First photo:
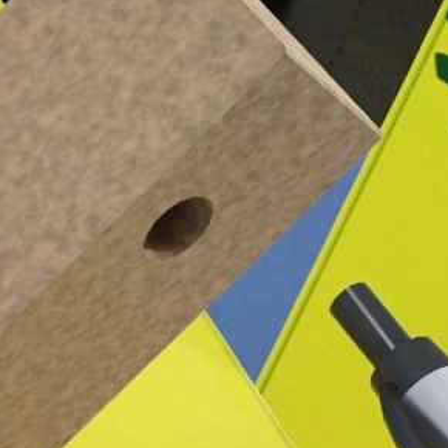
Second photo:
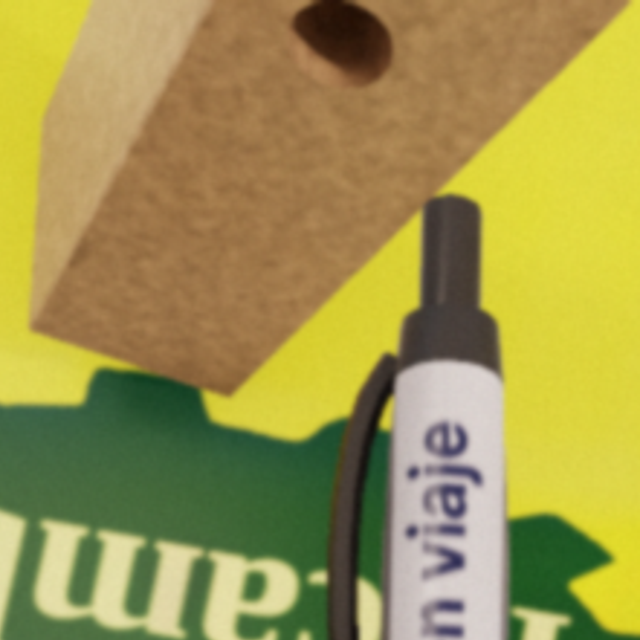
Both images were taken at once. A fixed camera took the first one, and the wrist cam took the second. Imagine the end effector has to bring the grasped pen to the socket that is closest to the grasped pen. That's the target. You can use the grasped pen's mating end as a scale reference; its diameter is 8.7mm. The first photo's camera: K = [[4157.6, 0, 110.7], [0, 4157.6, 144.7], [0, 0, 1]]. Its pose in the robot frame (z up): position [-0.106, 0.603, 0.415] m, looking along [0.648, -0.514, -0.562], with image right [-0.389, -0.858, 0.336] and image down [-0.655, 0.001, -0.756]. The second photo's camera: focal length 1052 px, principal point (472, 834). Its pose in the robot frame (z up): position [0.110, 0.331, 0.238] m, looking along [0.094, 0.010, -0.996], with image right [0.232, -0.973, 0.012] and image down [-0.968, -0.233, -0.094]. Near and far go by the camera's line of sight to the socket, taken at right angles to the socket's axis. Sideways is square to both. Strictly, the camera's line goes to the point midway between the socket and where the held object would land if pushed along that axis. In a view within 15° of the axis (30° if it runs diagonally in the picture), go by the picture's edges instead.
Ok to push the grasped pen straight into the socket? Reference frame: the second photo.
No. Tilt the grasped pen's rear end 3 degrees nearer to the camera, pivoting on its leading end. Move the grasped pen 10.1 mm to the left and 3.7 mm further from the camera. Then guide it straight in.

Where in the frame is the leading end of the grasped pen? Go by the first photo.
(348, 299)

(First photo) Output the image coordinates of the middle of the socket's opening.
(178, 228)

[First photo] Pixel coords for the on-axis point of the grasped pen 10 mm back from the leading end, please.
(401, 363)

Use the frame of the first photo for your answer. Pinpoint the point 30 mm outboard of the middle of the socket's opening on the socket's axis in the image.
(337, 410)

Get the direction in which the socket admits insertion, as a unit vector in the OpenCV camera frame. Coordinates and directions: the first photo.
[-0.56, -0.64, 0.53]

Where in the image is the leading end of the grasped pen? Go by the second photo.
(452, 213)

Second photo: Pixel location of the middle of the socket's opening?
(340, 46)

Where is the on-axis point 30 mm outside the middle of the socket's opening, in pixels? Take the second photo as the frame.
(328, 368)

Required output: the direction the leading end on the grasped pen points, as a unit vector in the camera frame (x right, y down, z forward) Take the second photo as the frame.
[0.02, -1.00, 0.04]

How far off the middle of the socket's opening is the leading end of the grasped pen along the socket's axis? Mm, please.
17.5 mm

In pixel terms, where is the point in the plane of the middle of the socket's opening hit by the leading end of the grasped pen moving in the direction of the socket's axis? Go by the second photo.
(457, 22)

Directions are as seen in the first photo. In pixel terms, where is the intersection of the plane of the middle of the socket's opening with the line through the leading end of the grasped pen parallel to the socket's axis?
(256, 195)

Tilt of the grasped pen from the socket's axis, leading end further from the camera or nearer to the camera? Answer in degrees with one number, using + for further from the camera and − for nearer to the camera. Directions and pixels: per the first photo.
-2

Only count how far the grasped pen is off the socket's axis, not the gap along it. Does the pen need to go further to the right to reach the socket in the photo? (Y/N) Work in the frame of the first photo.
N

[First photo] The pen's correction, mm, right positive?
-8.9 mm
